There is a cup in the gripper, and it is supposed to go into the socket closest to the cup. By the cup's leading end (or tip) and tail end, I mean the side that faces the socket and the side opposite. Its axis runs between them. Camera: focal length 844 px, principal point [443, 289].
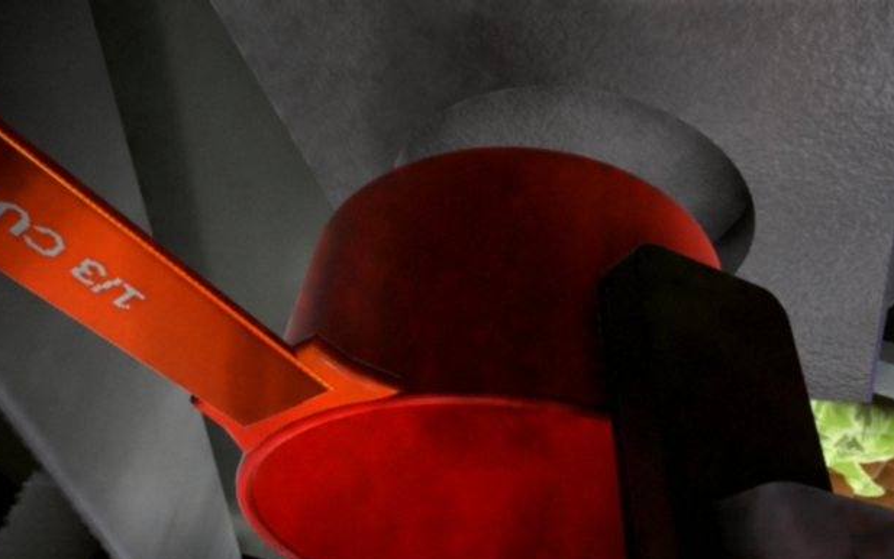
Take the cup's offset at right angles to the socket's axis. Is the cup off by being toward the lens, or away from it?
Toward the lens, 12.2 mm.

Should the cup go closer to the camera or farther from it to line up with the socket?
Farther

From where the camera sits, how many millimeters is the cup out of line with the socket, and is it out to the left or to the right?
6.3 mm, to the left

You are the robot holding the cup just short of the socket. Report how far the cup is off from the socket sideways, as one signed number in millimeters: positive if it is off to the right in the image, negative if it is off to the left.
-6.3 mm

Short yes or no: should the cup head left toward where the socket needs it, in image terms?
No

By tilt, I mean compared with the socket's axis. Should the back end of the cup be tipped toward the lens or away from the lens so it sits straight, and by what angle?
Away from the lens, 5°

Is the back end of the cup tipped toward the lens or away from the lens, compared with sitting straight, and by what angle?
Toward the lens, 5°

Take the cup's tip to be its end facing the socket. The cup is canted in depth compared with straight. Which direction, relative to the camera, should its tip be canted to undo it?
Toward the camera

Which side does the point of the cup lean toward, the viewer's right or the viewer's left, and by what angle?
The viewer's left, 6°
